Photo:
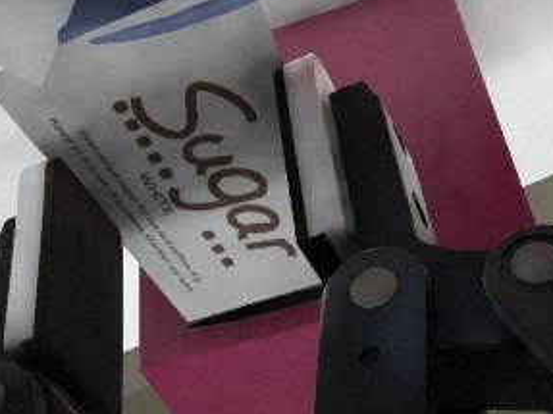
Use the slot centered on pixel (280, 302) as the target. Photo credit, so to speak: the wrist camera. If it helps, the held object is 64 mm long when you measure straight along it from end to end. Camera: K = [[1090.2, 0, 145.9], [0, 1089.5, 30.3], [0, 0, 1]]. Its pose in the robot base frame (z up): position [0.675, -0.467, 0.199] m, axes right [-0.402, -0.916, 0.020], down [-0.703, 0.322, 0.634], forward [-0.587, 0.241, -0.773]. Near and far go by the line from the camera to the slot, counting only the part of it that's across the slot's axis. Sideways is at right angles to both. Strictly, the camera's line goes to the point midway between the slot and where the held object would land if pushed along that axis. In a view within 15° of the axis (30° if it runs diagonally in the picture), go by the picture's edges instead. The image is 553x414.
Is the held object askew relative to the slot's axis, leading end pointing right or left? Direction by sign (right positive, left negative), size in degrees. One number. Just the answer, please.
1
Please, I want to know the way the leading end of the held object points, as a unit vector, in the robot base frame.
[-1.00, -0.04, 0.06]
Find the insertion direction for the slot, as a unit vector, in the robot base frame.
[-1.00, 0.00, 0.00]
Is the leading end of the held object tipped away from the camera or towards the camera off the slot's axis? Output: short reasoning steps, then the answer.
If it were straight, the held object would be seen about 39° from end-on
It's seen about 43° from end-on
Its rear end leans 43 - 39 = 4° away from the camera, so its leading end points towards the camera
Answer: Towards
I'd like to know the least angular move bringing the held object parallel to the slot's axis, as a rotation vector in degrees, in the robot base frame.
[0, -4, -2]
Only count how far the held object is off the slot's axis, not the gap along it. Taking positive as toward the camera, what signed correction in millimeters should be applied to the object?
-6.8 mm
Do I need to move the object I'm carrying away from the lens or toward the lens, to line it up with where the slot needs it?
I need to move it away from the lens.
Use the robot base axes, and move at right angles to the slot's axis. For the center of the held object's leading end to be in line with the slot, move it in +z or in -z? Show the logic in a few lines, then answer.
Move right ≈ 0.1 mm, along [0.00, -0.95, -0.32]
Move away from the camera ≈ 6.8 mm, along [0.00, 0.32, -0.95]
z: 0.1 × -0.32 + 6.8 × -0.95 = -6.5 mm
Answer: -z
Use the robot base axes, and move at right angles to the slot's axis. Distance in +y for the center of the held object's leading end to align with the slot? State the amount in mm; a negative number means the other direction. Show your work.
Move right ≈ 0.1 mm, along [0.00, -0.95, -0.32]
Move away from the camera ≈ 6.8 mm, along [0.00, 0.32, -0.95]
y: 0.1 × -0.95 + 6.8 × 0.32 = 2.1 mm
Answer: 2.1
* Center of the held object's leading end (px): (275, 295)
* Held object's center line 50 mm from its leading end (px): (150, 93)
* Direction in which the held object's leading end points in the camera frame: [0.44, 0.73, 0.53]
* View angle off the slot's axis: 39 degrees
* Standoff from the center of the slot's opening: 10.8 mm
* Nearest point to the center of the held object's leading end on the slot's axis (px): (260, 269)
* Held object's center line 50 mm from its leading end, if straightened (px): (162, 104)
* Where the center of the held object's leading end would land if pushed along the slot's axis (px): (295, 329)
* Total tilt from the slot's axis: 4 degrees
